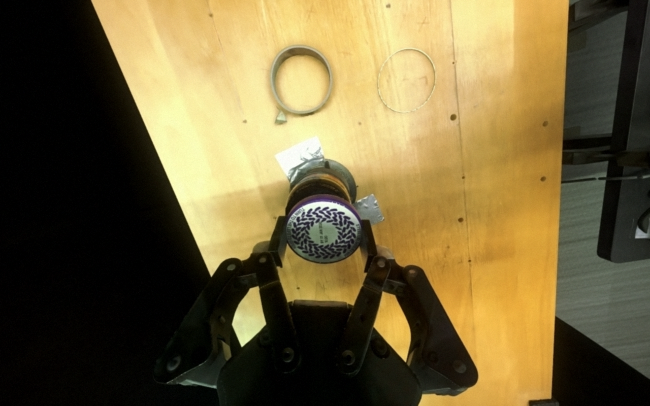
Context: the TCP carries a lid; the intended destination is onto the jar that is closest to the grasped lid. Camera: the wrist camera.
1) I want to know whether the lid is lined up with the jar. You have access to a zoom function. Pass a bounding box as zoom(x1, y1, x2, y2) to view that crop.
zoom(260, 150, 420, 310)
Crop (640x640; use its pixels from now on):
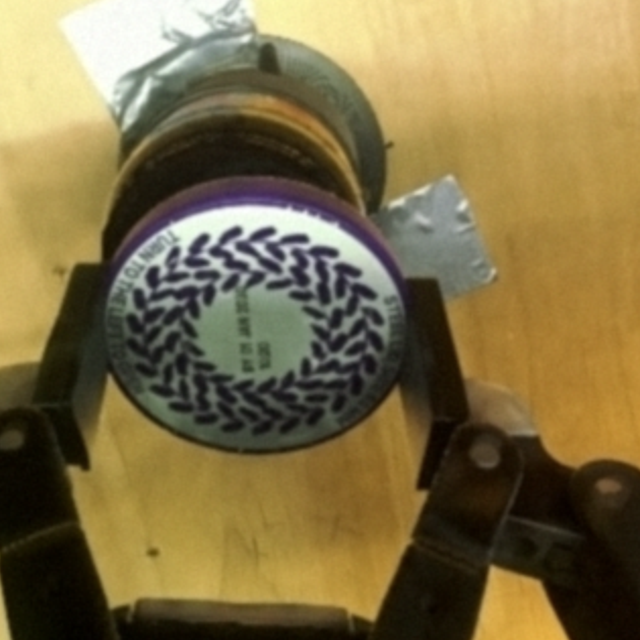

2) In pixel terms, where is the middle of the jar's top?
x=227, y=275

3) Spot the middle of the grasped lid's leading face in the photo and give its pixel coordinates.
x=255, y=311

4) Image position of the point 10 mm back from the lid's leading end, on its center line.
x=254, y=339

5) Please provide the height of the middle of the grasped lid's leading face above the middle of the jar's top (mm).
7.7

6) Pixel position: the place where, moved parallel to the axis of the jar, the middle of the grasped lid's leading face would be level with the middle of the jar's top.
x=256, y=299

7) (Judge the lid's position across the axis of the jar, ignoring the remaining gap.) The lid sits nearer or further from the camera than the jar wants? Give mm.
Further, 4.8 mm.

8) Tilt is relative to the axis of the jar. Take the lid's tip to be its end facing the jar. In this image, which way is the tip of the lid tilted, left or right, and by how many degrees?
Left, 2 degrees

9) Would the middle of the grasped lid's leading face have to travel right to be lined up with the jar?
no

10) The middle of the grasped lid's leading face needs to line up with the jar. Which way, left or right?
left

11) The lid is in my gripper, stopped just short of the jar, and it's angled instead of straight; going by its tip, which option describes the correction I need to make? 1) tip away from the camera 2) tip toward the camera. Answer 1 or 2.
1
